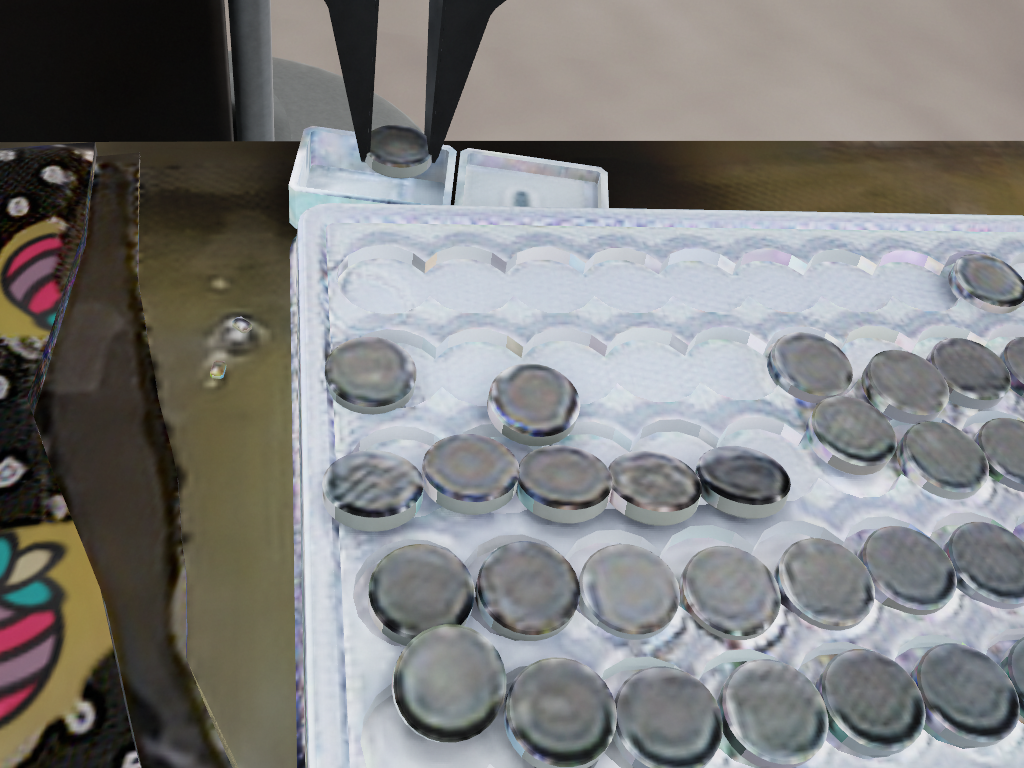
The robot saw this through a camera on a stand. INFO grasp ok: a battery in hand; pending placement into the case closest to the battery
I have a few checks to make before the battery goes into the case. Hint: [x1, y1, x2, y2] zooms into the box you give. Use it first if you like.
[150, 0, 540, 390]
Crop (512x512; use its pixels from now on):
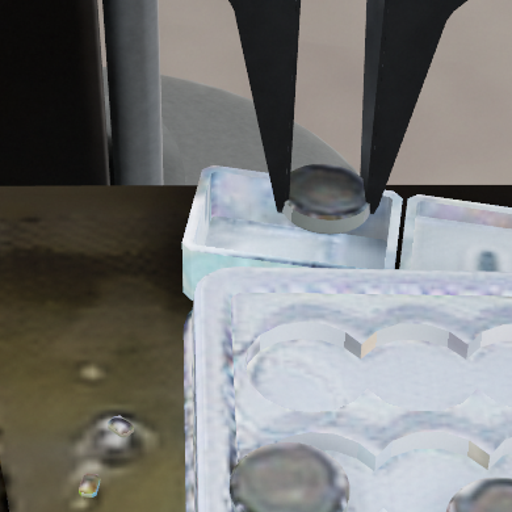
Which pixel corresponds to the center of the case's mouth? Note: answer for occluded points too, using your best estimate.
[296, 220]
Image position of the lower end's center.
[324, 209]
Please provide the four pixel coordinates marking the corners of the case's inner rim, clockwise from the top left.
[211, 170], [393, 197], [384, 271], [191, 244]
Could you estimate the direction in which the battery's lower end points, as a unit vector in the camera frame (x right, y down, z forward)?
[-0.14, 0.65, 0.74]
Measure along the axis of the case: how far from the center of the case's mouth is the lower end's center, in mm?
5.8 mm
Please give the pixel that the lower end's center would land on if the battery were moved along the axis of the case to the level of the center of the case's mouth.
[322, 245]
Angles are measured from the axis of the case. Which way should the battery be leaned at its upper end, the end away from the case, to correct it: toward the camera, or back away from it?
Toward the camera
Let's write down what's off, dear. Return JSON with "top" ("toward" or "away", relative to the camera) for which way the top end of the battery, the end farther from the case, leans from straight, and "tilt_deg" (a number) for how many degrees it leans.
{"top": "away", "tilt_deg": 2}
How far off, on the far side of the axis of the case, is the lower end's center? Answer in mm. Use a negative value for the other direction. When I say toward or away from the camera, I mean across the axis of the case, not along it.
-4.6
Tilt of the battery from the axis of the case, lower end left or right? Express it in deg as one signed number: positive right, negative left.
0
